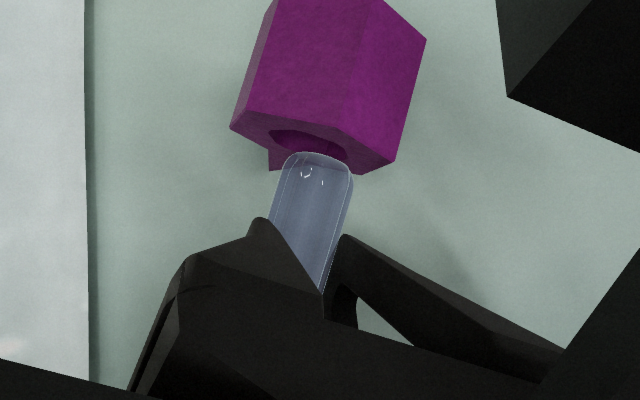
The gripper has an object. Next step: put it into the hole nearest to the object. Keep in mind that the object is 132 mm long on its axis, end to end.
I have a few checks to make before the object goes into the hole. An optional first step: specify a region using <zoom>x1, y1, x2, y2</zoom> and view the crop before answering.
<zoom>220, 80, 420, 280</zoom>
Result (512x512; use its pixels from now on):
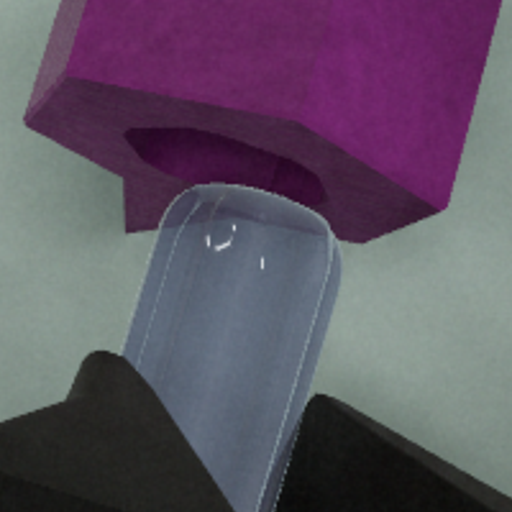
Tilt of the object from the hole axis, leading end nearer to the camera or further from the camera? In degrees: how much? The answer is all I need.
0.8° nearer
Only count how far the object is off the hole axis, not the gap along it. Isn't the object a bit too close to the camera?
No
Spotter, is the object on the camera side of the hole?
No
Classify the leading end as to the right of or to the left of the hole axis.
Right
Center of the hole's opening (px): (226, 167)
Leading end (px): (266, 199)
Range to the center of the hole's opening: 17.3 cm
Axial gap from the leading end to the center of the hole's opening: 1 mm
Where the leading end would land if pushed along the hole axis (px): (270, 188)
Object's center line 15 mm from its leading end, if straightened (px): (225, 344)
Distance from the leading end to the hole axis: 5 mm
